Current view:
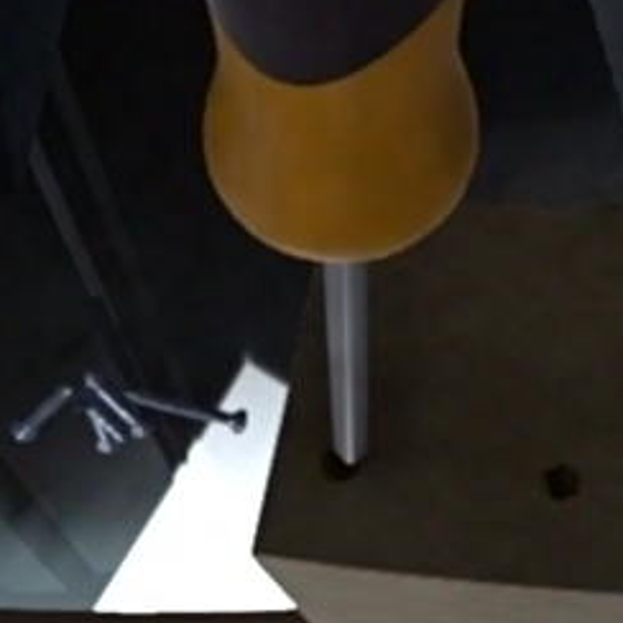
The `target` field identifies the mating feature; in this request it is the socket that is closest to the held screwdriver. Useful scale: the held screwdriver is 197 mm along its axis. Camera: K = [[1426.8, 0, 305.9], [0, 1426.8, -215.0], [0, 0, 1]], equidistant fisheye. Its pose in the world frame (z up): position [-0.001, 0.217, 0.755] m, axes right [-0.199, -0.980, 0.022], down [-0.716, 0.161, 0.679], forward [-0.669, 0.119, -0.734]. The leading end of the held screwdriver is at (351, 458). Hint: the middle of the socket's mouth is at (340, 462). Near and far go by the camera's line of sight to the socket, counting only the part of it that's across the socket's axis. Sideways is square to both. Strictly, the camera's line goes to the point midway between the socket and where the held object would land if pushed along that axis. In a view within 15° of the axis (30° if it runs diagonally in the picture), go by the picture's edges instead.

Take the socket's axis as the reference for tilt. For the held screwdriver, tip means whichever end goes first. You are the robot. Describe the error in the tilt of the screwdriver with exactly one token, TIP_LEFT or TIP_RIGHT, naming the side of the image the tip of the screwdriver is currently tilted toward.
TIP_LEFT
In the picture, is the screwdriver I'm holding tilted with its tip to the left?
Yes
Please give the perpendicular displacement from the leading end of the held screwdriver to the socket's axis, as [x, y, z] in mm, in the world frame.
[0.0, 2.1, -0.1]
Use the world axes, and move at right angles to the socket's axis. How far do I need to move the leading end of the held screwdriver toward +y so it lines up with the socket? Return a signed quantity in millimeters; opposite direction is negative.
2.1
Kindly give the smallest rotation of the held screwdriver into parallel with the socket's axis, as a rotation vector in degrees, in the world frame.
[0, -1, 10]
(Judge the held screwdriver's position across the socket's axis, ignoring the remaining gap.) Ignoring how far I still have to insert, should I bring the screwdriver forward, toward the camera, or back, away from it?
I should bring it back.
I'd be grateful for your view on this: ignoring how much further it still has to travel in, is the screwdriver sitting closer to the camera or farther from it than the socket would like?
closer
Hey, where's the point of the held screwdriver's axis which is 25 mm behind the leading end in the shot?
(350, 396)
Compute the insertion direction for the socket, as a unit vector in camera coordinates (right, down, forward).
[0.20, 0.72, 0.67]
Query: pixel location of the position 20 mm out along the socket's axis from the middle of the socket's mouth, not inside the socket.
(316, 419)
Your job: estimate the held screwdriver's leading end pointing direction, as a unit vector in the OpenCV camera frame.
[0.03, 0.75, 0.66]
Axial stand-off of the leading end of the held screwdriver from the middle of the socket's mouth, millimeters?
1.7 mm
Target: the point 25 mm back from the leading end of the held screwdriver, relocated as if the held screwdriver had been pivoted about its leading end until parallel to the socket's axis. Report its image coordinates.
(321, 402)
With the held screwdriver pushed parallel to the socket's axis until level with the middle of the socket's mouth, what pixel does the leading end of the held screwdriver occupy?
(353, 462)
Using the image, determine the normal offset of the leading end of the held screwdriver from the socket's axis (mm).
2.1 mm
